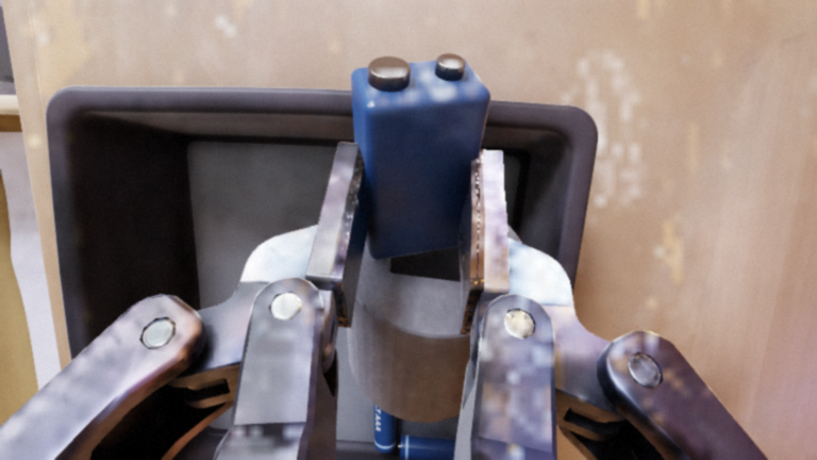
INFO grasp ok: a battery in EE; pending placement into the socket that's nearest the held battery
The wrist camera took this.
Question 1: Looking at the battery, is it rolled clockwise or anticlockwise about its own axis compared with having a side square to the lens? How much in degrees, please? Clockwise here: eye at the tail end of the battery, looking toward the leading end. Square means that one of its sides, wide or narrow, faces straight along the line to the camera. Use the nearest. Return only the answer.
Anticlockwise, 16.6 deg

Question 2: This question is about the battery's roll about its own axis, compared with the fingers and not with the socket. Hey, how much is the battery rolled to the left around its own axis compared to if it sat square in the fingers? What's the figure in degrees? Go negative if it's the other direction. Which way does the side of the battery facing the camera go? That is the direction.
-18.2

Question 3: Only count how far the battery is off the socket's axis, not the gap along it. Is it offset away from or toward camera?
Away

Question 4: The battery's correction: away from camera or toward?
Toward the camera.

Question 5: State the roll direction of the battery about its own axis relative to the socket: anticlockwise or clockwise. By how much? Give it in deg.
Anticlockwise, 19.9 deg

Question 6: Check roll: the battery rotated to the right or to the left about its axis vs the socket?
Right
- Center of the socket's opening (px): (436, 253)
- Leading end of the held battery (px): (409, 234)
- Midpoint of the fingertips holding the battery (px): (417, 173)
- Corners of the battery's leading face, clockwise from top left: (359, 220), (443, 207), (461, 249), (370, 264)
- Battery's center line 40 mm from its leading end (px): (417, 104)
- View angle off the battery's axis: 42.9 deg
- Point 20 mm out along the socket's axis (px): (444, 200)
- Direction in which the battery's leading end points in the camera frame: [-0.04, 0.69, 0.73]
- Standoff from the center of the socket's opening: 5 mm
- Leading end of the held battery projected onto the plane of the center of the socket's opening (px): (408, 245)
